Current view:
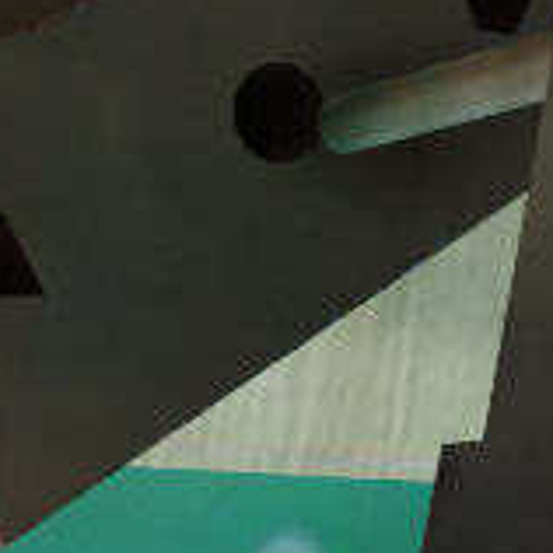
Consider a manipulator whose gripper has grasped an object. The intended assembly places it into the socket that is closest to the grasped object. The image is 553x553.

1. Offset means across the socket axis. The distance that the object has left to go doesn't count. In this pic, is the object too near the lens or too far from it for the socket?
Too far
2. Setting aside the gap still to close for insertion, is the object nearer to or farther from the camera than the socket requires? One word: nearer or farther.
farther
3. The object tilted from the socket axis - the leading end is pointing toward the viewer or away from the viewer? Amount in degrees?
13.1 degrees toward
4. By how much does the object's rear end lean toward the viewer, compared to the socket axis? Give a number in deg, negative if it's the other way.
-13.1
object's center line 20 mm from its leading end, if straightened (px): (439, 98)
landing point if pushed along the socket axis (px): (318, 130)
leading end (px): (335, 126)
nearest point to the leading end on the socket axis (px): (297, 107)
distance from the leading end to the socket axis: 5.0 mm
